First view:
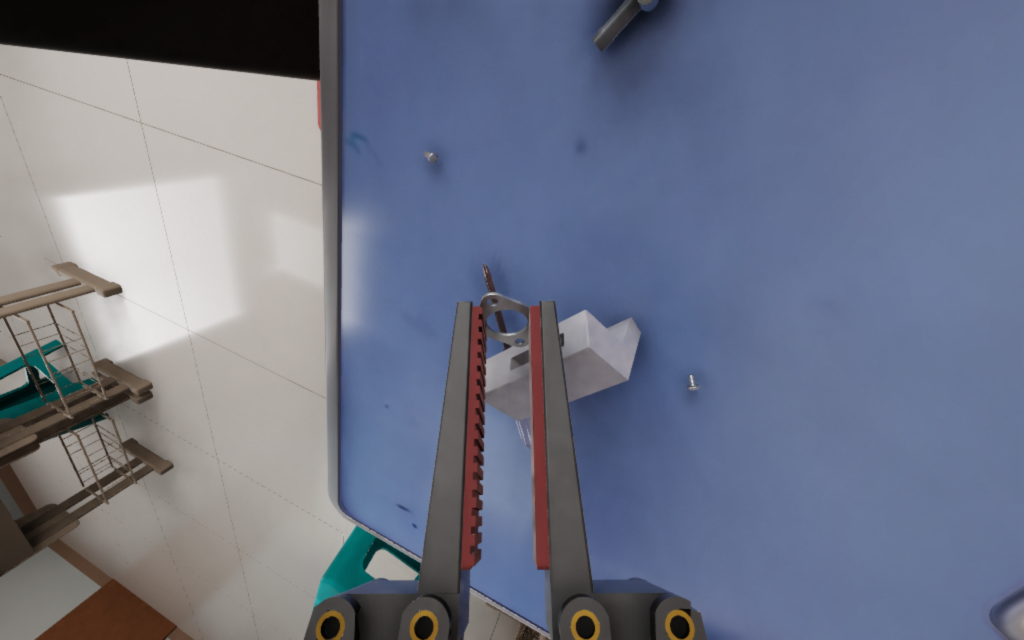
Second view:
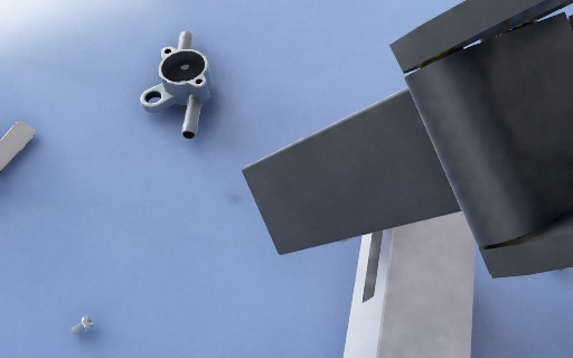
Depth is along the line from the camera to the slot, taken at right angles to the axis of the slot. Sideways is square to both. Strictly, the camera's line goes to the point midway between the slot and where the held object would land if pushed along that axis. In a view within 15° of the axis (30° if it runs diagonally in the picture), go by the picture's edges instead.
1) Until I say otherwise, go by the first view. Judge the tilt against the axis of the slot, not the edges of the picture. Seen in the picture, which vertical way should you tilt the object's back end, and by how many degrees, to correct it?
Down, 12.3°
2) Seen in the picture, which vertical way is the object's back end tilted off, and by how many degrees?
Up, 12.3°
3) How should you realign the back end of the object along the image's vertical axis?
Tilt it down
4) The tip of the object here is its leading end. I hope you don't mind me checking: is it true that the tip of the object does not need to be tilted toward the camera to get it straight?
No
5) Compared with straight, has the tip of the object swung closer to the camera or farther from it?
farther
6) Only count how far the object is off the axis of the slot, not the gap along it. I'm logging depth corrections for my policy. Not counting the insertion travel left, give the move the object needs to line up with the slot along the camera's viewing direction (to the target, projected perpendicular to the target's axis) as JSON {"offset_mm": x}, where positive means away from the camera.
{"offset_mm": 2.1}
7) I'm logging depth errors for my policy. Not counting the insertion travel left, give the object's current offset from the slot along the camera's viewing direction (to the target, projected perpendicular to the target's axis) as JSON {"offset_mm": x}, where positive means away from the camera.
{"offset_mm": -2.1}
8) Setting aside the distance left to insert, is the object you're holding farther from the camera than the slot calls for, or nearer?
Nearer
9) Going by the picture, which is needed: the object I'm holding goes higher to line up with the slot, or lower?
higher
